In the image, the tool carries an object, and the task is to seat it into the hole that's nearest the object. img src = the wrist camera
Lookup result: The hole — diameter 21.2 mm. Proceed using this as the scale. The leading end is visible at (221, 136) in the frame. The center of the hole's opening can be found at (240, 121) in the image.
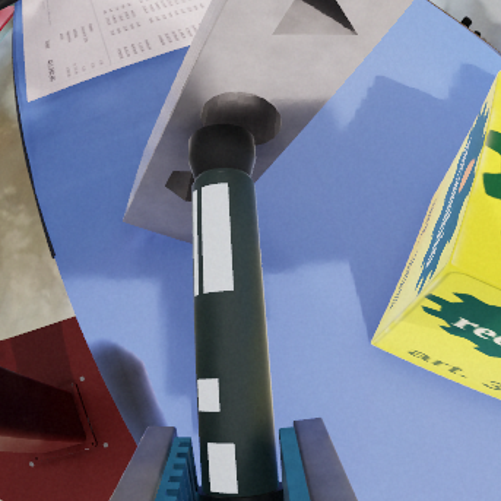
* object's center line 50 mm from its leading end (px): (230, 325)
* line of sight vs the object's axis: 57°
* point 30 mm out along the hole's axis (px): (225, 222)
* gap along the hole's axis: 0.1 cm
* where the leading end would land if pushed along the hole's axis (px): (221, 132)
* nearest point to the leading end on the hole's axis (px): (240, 124)
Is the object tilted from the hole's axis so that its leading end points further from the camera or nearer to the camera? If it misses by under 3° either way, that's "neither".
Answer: nearer
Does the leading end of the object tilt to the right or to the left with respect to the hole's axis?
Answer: left
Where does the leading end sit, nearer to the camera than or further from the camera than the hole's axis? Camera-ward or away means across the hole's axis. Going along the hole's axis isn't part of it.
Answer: further
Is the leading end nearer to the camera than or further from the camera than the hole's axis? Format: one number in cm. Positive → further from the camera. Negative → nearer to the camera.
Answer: 0.6
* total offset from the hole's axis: 0.8 cm
